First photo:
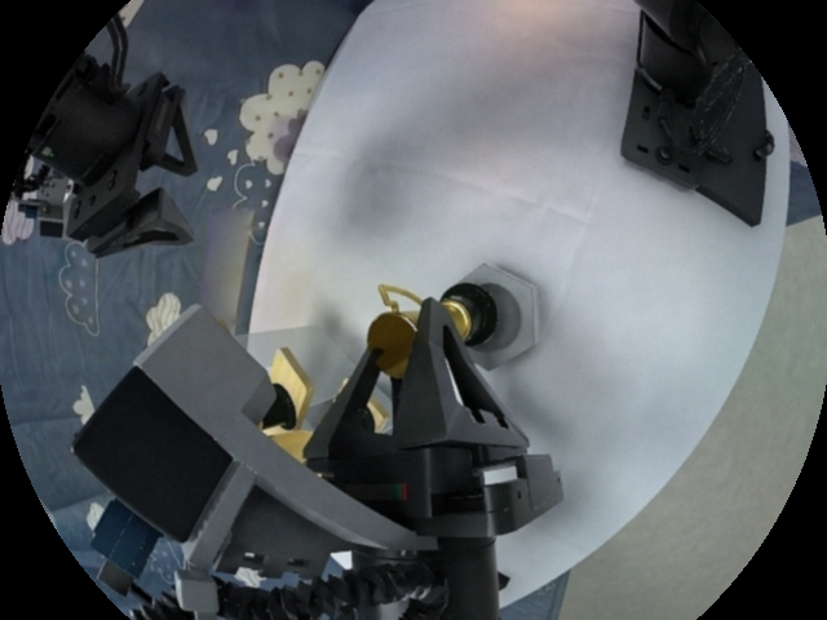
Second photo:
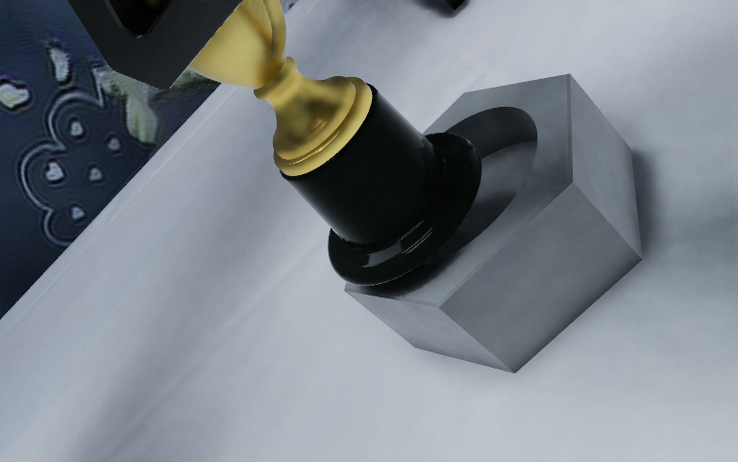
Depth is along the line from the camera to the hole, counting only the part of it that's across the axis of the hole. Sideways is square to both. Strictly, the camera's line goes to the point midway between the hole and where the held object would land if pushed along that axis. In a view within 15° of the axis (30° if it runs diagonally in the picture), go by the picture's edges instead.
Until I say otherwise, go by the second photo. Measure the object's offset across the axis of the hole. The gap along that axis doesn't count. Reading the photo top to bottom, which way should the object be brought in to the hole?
Toward the top
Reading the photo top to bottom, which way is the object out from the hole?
Toward the bottom
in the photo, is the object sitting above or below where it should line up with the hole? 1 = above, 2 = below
2
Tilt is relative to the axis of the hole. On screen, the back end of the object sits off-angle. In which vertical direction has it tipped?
Up
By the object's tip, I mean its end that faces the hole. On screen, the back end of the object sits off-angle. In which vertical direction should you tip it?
Down
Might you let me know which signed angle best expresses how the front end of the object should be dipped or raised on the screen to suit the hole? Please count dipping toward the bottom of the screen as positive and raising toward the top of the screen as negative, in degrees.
-2°
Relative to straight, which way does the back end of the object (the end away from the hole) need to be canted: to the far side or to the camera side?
Far side
